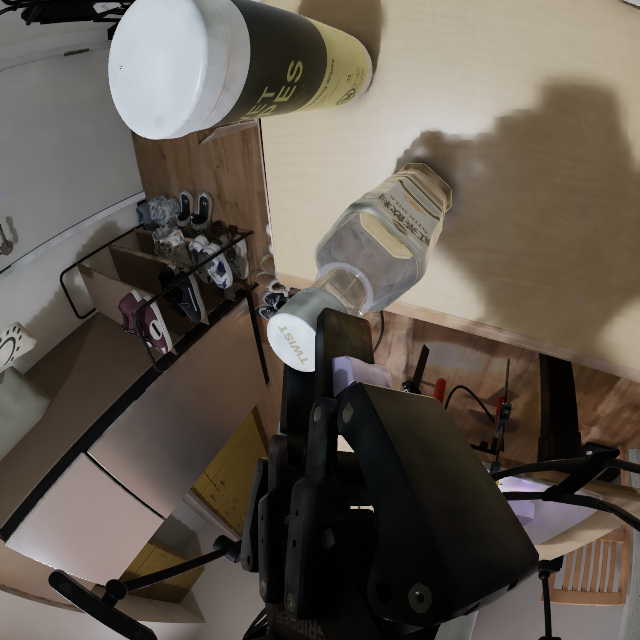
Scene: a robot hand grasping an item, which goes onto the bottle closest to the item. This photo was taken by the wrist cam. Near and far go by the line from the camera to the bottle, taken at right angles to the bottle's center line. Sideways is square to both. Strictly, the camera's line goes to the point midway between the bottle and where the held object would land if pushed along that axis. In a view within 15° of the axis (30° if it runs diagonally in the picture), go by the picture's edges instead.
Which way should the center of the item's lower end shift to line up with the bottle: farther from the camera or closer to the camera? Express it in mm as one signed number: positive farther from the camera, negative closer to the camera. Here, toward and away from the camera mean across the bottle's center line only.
-2

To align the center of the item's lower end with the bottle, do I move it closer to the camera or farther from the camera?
closer
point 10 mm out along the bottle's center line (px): (315, 326)
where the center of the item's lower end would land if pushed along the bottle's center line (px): (323, 315)
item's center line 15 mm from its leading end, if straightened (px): (304, 338)
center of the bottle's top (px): (325, 313)
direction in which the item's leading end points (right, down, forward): [0.51, -0.50, 0.70]
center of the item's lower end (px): (320, 318)
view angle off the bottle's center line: 45°

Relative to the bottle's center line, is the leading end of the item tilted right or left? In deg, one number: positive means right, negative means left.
5

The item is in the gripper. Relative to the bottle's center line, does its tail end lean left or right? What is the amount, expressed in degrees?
5° left
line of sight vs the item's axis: 45°
